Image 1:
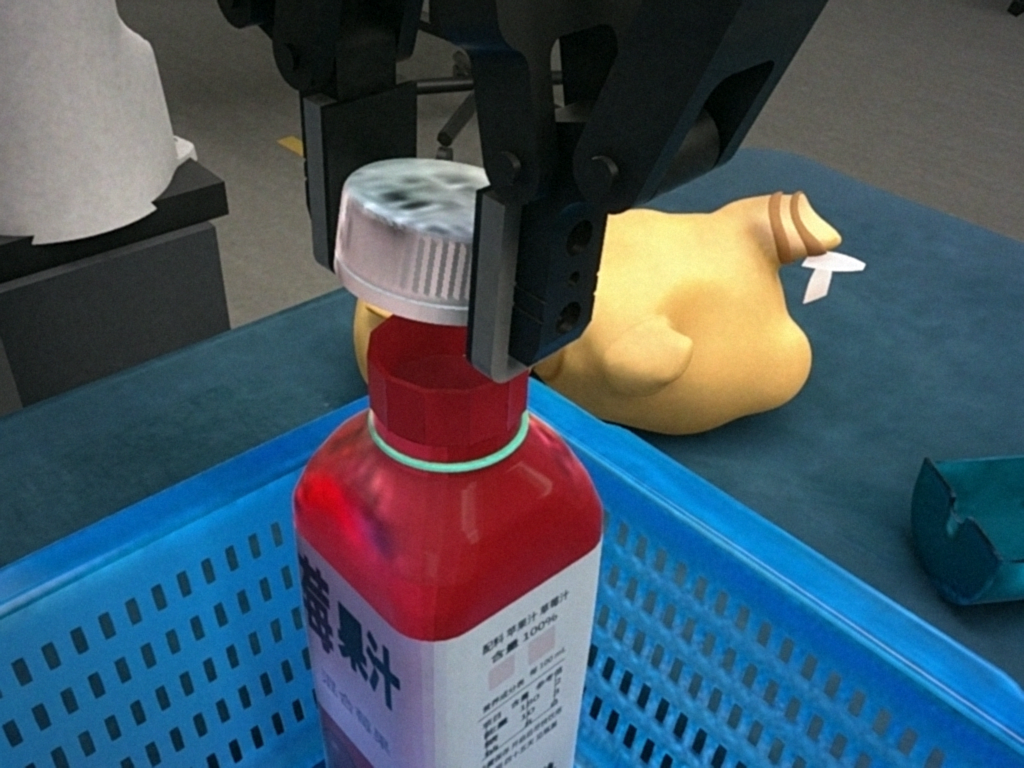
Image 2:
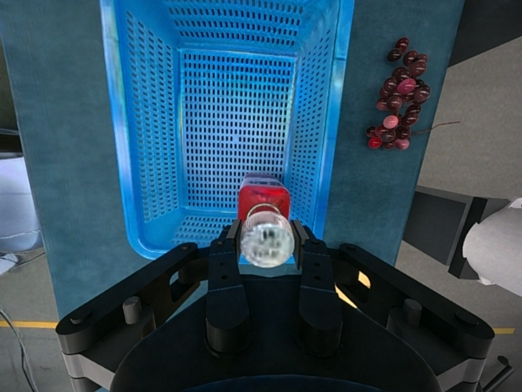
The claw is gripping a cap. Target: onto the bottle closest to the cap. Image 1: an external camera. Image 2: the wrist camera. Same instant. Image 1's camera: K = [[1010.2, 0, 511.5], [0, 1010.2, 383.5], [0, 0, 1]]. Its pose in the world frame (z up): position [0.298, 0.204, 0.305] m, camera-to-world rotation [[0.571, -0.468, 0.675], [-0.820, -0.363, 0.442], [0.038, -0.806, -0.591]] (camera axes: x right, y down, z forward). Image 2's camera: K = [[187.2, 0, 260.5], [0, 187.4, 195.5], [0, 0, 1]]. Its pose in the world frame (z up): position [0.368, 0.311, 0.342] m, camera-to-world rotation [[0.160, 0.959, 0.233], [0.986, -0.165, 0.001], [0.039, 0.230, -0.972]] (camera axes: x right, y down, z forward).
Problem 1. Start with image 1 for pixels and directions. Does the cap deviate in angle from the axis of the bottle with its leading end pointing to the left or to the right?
Left

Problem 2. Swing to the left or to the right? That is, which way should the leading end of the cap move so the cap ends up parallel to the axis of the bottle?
Right
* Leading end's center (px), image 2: (266, 233)
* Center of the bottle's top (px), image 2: (265, 228)
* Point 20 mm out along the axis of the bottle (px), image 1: (449, 260)
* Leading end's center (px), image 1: (438, 275)
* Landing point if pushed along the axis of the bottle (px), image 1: (438, 352)
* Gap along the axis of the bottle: 18.4 mm

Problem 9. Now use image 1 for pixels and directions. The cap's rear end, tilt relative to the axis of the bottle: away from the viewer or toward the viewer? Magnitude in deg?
5° away
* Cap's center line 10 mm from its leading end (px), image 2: (266, 241)
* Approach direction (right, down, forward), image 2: [-0.04, -0.23, 0.97]
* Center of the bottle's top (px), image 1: (448, 345)
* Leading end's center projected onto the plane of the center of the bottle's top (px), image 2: (265, 224)
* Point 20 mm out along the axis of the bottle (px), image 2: (267, 238)

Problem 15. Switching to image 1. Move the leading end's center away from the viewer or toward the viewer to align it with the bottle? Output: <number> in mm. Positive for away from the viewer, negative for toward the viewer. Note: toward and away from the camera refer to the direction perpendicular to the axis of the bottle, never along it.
2.8

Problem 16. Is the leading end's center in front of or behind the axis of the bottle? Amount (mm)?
2.8 mm in front
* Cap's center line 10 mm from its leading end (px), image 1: (445, 227)
